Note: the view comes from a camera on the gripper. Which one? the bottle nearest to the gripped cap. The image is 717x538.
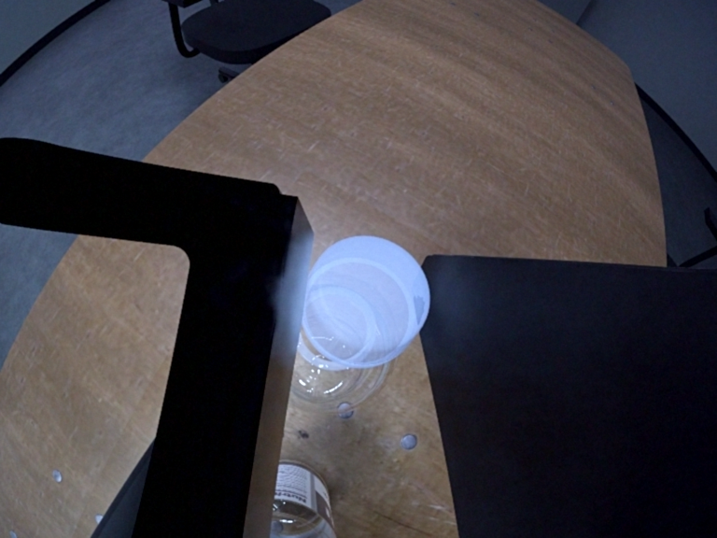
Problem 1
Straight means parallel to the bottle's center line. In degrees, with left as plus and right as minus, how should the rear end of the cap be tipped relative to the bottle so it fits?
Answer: +3°

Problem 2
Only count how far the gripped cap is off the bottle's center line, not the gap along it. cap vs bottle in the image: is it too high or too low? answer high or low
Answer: low

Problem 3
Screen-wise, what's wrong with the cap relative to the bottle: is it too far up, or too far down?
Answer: It's too far down on the screen.

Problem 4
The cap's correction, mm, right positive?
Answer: -3.1 mm

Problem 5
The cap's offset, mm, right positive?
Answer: 3.1 mm

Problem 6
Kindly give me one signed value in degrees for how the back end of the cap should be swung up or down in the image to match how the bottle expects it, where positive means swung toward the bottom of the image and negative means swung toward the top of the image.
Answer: +5°

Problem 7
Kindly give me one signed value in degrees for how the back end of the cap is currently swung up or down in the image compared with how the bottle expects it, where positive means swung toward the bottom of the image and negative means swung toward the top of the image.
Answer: -5°
